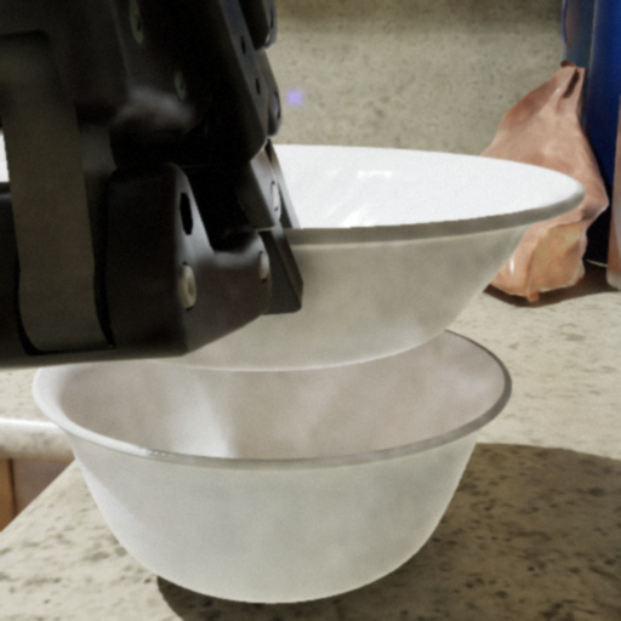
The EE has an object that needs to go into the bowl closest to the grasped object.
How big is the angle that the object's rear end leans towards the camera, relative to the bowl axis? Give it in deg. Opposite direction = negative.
-0.6

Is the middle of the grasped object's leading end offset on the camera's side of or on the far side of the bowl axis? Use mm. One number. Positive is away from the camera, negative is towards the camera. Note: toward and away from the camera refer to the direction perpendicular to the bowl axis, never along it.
-7.9

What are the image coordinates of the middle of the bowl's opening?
x=274, y=365

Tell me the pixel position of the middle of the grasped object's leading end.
x=262, y=319

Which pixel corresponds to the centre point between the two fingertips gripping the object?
x=256, y=278

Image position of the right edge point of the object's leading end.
x=438, y=318

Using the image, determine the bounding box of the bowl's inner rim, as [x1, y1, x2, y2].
[43, 306, 503, 457]

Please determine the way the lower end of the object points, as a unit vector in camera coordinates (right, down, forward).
[-0.01, 0.97, 0.26]

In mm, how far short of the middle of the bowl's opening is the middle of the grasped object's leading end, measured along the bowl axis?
17.4 mm

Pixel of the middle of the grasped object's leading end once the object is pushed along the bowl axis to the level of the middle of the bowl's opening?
x=262, y=373

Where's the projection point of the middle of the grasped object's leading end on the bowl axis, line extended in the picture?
x=274, y=312
